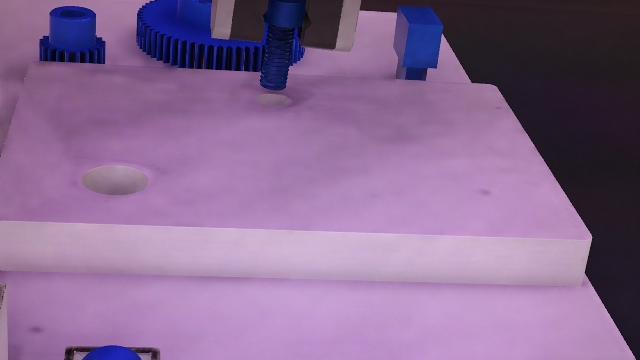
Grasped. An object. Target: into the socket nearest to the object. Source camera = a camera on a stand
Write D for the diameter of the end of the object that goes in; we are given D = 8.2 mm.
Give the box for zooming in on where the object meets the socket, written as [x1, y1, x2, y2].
[180, 0, 370, 190]
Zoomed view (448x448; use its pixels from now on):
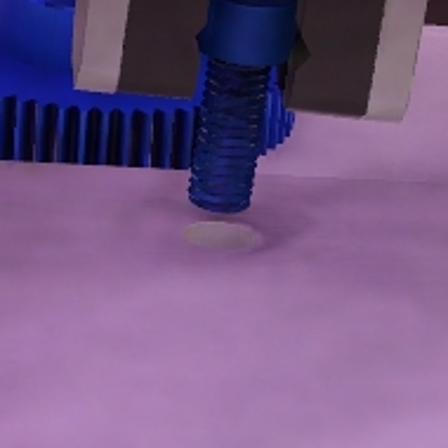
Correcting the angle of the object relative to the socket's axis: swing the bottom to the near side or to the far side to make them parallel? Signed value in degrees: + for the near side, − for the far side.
1
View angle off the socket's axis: 68°
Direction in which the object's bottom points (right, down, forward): [-0.15, 0.88, 0.44]
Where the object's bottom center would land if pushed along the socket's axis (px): (214, 245)
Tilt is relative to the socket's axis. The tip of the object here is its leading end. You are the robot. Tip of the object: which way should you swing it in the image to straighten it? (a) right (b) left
a
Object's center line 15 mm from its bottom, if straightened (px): (227, 88)
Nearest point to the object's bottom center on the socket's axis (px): (222, 190)
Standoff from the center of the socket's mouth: 6.1 mm
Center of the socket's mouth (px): (218, 234)
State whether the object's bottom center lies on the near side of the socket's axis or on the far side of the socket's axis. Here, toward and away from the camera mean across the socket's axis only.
Near side
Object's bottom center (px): (218, 200)
